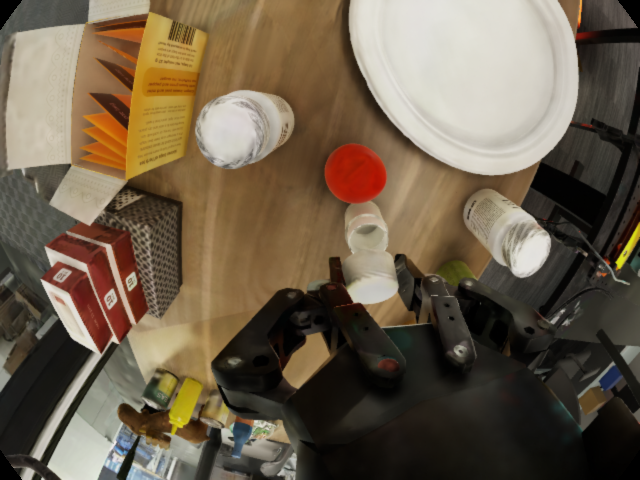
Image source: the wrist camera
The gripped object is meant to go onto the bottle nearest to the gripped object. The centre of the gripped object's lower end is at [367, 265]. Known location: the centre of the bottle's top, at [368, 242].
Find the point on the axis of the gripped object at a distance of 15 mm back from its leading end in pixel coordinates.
[371, 285]
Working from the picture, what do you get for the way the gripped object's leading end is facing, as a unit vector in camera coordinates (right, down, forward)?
[-0.03, -0.76, 0.64]
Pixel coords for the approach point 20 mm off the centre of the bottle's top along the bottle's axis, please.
[371, 256]
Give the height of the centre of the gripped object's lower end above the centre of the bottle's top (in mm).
28.8 mm
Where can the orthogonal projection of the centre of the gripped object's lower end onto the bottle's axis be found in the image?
[372, 264]
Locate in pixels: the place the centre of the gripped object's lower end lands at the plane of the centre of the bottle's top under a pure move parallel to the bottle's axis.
[364, 242]
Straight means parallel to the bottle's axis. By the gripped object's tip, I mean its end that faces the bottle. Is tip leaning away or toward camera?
toward
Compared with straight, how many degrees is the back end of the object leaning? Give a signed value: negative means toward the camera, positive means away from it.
+22°
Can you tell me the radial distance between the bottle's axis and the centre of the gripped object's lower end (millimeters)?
3.2 mm
